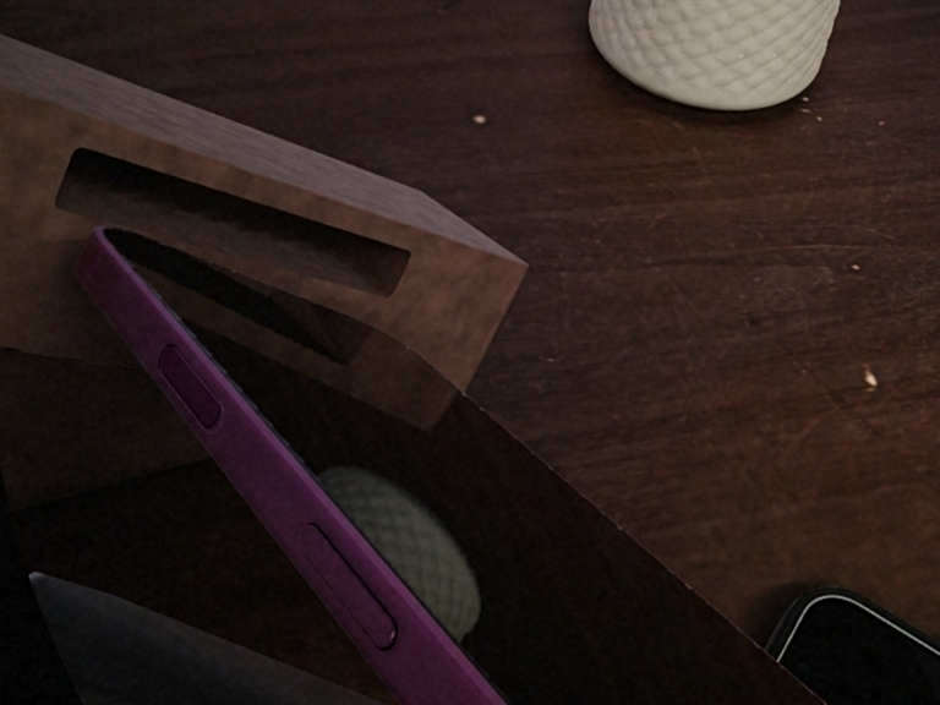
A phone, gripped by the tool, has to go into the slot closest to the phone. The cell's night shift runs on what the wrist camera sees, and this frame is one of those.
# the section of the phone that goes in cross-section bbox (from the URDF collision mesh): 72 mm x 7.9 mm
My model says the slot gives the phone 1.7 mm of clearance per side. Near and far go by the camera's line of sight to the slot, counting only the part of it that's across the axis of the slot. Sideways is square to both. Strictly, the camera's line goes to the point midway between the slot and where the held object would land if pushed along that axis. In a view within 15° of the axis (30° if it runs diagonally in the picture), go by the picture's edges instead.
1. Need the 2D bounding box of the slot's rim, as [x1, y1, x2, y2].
[51, 145, 413, 298]
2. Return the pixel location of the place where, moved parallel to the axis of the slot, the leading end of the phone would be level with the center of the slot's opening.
[217, 266]
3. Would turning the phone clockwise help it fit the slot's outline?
No.
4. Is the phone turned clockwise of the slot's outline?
Yes.
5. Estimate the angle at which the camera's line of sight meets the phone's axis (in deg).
35°
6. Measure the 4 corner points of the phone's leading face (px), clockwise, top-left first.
[112, 221], [371, 323], [352, 356], [91, 262]
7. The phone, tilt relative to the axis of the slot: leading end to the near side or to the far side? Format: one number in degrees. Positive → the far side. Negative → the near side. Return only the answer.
1
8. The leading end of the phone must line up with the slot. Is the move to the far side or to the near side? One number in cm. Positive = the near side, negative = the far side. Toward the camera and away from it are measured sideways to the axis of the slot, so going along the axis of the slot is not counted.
-0.05
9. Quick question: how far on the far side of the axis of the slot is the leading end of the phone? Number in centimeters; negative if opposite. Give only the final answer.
-0.05
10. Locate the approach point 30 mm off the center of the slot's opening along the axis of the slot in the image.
[330, 301]
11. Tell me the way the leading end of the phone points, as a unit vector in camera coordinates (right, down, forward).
[-0.56, -0.45, 0.69]
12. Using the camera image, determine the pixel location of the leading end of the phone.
[246, 296]
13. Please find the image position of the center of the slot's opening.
[255, 232]
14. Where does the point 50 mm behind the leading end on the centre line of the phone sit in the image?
[386, 436]
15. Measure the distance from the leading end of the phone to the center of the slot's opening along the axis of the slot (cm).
1.28 cm
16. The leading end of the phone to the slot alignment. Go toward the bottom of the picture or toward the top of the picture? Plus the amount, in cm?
up, 0.96 cm
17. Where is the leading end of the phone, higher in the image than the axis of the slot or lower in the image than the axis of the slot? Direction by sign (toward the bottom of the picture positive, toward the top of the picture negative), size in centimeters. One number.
0.96
